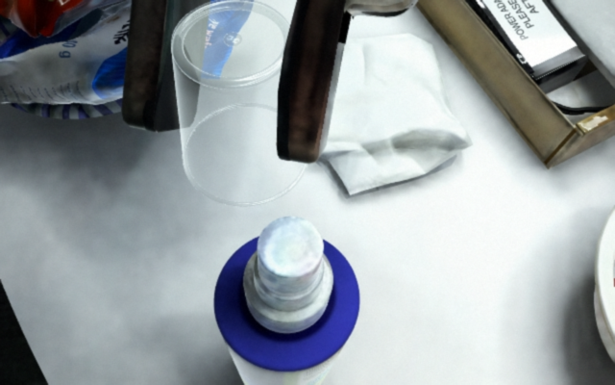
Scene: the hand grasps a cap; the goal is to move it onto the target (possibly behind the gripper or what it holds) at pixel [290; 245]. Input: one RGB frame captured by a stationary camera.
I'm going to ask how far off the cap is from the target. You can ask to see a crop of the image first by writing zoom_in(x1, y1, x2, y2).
zoom_in(90, 0, 420, 330)
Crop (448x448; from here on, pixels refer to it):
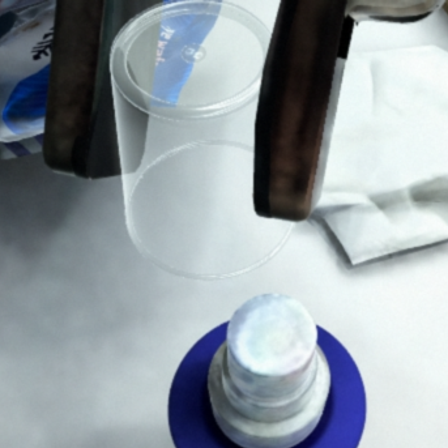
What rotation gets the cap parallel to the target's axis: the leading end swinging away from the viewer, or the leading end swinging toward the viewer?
away
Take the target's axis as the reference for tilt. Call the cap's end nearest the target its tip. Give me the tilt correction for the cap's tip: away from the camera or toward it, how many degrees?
Away from the camera, 6.4°
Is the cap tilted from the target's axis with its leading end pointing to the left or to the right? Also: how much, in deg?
right, 0.7°
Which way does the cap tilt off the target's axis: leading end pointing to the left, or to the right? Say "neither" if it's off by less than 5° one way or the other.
neither
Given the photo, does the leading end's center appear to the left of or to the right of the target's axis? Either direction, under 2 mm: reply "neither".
left
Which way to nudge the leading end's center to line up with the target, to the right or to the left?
right
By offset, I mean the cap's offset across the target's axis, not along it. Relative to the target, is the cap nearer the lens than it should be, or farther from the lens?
Farther
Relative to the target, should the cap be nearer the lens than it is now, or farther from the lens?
Nearer
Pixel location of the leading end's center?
(212, 207)
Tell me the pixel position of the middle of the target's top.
(271, 332)
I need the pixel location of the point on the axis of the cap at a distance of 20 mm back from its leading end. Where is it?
(202, 123)
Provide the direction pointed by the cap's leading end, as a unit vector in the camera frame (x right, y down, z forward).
[-0.02, 0.52, 0.85]
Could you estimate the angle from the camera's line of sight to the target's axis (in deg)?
19.9°
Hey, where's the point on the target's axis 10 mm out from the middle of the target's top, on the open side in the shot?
(272, 314)
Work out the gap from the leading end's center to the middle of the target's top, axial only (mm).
33 mm
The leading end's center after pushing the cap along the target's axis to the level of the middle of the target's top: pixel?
(221, 288)
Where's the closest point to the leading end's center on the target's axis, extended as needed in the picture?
(275, 261)
